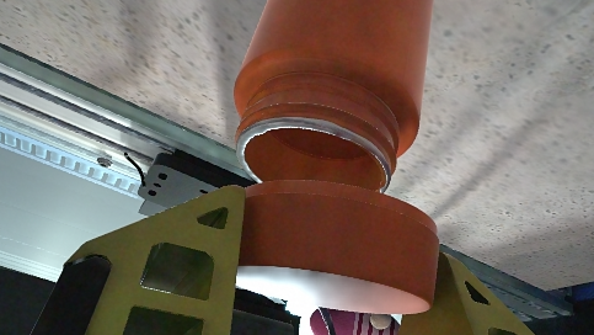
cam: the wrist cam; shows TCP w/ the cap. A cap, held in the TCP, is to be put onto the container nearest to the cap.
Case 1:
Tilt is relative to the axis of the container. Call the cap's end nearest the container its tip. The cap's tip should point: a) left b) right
b

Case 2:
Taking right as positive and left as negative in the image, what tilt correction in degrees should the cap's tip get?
2.5°

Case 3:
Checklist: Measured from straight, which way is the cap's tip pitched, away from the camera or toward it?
The tip is pitched 7.4° toward the camera.

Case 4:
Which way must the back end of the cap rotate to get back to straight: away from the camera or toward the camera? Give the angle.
Toward the camera, 7.4°

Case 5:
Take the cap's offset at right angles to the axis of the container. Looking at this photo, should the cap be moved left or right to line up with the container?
It should be moved left.

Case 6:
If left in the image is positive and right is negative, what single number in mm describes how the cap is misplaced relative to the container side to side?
-9 mm
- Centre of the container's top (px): [312, 170]
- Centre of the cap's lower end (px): [336, 220]
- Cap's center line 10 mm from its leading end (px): [329, 259]
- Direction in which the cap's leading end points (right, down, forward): [0.15, -0.91, 0.39]
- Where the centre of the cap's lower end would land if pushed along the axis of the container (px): [344, 178]
